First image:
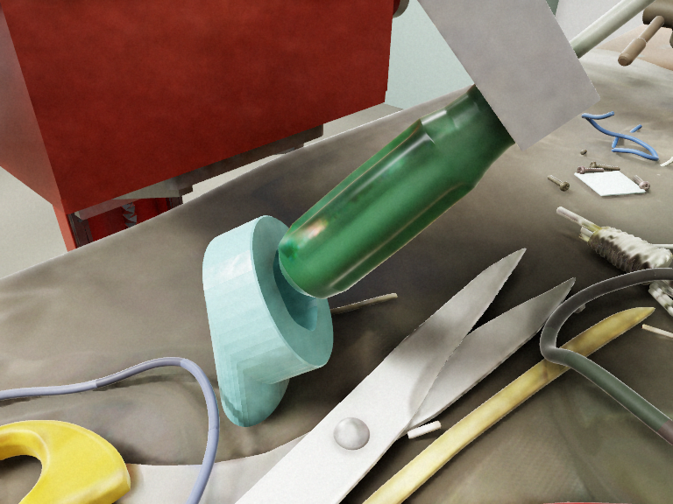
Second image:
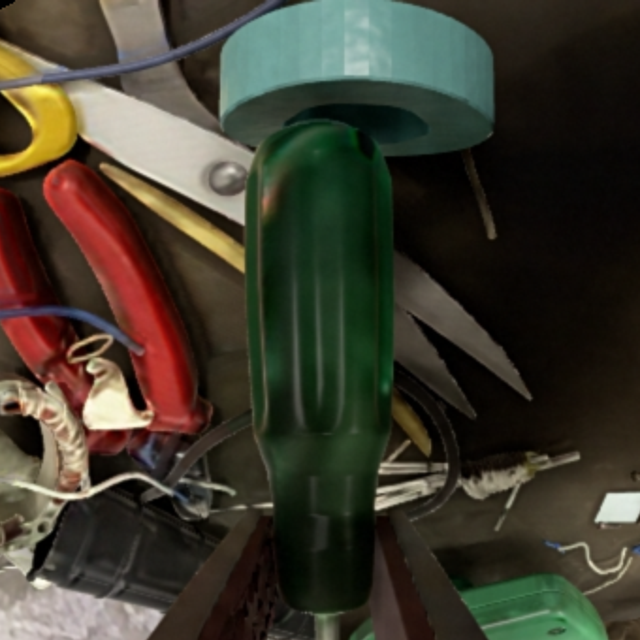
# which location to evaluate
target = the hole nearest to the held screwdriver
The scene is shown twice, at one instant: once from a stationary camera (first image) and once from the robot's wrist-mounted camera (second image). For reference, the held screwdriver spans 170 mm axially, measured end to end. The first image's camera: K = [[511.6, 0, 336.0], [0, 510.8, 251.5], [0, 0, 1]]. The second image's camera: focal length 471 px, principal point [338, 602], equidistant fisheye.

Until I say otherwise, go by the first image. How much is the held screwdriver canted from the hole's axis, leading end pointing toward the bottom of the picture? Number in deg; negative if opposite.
15
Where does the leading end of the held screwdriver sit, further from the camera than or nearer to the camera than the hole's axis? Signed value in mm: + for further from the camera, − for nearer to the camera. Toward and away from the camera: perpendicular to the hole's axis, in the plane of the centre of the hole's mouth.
-11.6
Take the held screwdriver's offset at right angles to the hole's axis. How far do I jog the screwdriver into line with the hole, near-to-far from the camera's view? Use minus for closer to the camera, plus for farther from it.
+11.6 mm
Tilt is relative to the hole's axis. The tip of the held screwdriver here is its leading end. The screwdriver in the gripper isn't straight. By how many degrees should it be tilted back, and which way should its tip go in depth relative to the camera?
8°, tip toward the camera
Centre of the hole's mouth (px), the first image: [296, 288]
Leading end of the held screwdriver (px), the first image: [294, 277]
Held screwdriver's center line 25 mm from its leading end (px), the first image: [349, 232]
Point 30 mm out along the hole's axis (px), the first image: [373, 258]
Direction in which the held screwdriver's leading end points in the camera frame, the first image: [-0.72, 0.58, 0.39]
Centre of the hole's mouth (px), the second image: [356, 126]
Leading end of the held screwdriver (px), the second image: [318, 134]
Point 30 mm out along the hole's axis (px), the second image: [355, 246]
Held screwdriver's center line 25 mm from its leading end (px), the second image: [319, 236]
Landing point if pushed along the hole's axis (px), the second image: [318, 112]
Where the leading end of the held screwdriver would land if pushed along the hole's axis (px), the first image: [280, 282]
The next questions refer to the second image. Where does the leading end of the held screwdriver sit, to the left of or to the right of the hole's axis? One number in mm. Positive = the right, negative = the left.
-7.7
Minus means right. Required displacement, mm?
-7.7 mm
